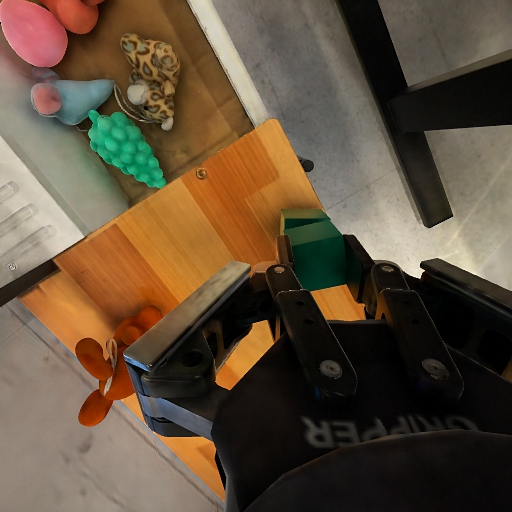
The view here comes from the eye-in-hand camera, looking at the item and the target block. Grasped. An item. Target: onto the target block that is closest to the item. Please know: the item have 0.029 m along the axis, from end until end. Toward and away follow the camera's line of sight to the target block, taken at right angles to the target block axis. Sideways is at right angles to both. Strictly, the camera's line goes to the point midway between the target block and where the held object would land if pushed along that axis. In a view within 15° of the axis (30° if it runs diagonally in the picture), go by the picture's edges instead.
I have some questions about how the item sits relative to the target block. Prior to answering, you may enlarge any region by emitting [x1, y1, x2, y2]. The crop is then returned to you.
[250, 200, 350, 300]
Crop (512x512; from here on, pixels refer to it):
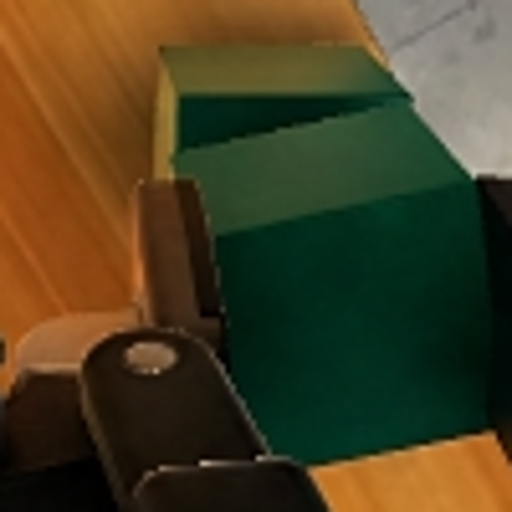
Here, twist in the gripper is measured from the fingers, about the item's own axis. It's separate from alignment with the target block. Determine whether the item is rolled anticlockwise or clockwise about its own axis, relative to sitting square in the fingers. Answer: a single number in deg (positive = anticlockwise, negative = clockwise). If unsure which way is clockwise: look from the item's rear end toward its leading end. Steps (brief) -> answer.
Across its leading end, its midline runs from (189, 264) to (424, 213)
Square in the fingers, that would run from (187, 241) to (425, 235)
So it's rolled about 12° anticlockwise
=> 12
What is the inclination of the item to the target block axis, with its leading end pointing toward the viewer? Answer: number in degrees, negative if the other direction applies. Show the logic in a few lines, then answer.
If it were straight, the item would be seen about 23° from end-on
It's seen about 23° from end-on
Its rear end leans 23 - 23 = 0°
=> 0
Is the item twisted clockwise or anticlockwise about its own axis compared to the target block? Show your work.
Across its leading end, its midline runs from (189, 264) to (424, 213)
Matched to the target block, that would run from (187, 239) to (425, 238)
So it's rolled about 13° anticlockwise
=> anticlockwise
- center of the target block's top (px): (288, 209)
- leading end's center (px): (306, 238)
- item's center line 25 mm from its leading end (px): (346, 322)
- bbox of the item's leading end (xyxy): [166, 99, 439, 367]
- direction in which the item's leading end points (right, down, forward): [0.00, -0.39, 0.92]
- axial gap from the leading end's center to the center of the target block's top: 7.1 mm
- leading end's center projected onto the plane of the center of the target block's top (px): (296, 219)
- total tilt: 1°
